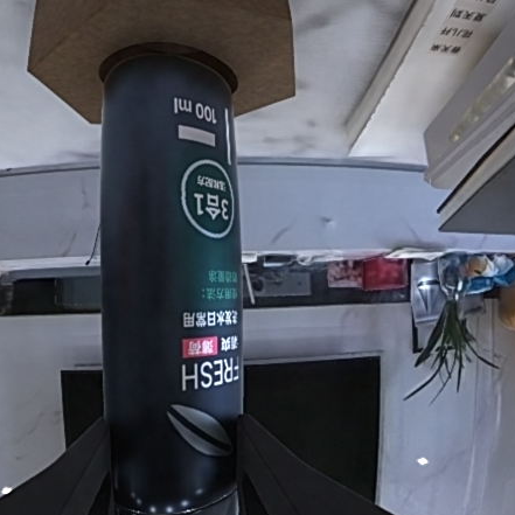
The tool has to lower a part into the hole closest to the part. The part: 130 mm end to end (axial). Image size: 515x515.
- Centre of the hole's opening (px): (170,79)
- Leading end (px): (169,78)
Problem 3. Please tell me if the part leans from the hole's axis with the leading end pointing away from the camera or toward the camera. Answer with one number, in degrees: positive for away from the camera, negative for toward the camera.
-1.4
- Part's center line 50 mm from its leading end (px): (172,254)
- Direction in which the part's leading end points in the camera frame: [-0.02, -1.00, 0.01]
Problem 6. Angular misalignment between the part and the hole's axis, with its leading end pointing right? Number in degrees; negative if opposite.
0.8
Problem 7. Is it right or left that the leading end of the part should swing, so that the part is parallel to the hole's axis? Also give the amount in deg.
Left, 0.8°
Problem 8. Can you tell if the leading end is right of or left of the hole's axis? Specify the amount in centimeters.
0.0 cm
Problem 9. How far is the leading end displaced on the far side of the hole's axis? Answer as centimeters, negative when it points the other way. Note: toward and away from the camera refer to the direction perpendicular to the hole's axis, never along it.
-0.4
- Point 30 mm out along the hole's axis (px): (173,175)
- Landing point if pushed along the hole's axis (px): (169,73)
